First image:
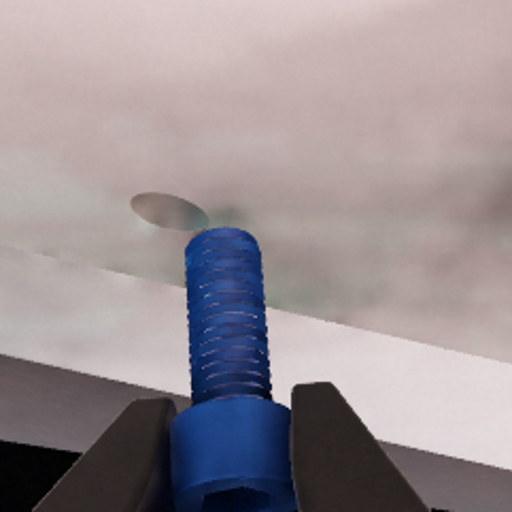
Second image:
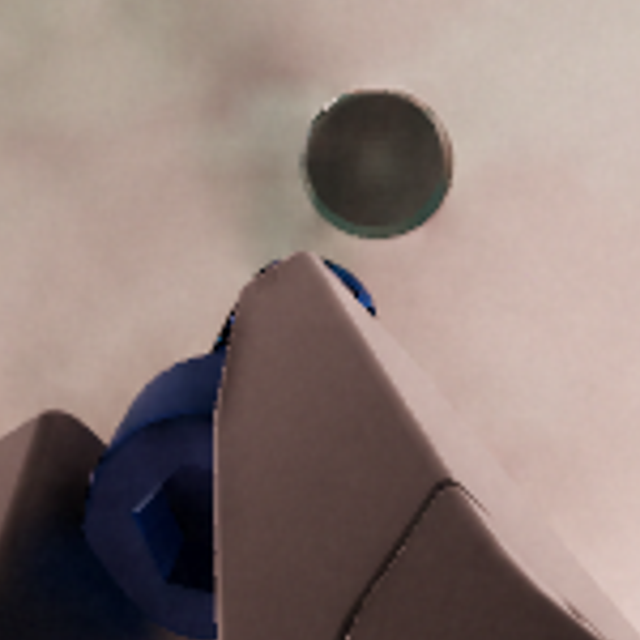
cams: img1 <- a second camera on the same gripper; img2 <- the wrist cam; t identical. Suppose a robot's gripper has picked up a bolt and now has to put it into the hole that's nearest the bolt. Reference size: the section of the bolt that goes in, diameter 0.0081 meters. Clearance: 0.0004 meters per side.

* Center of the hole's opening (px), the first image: (169, 213)
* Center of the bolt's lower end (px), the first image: (222, 250)
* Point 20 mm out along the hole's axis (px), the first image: (128, 378)
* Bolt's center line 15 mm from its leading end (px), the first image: (230, 375)
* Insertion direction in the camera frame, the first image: [0.20, -0.95, 0.25]
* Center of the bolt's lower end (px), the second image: (307, 318)
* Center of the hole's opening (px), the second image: (377, 163)
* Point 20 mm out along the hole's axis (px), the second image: (382, 171)
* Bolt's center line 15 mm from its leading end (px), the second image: (261, 421)
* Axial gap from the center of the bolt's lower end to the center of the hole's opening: 0.58 cm
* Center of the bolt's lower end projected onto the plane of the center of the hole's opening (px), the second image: (308, 310)
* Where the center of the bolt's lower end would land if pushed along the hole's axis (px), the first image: (234, 201)
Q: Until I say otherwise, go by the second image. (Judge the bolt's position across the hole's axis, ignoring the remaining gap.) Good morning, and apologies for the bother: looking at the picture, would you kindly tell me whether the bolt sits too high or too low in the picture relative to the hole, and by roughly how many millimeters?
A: Too low, by 8.9 mm
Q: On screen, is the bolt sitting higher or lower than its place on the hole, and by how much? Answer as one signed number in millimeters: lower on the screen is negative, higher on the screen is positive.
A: -8.9 mm
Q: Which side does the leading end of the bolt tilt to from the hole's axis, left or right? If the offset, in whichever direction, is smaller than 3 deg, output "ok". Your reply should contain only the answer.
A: Right
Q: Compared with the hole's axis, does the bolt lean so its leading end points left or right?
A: Right
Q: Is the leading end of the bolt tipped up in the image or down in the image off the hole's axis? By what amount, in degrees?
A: Up, 17 deg
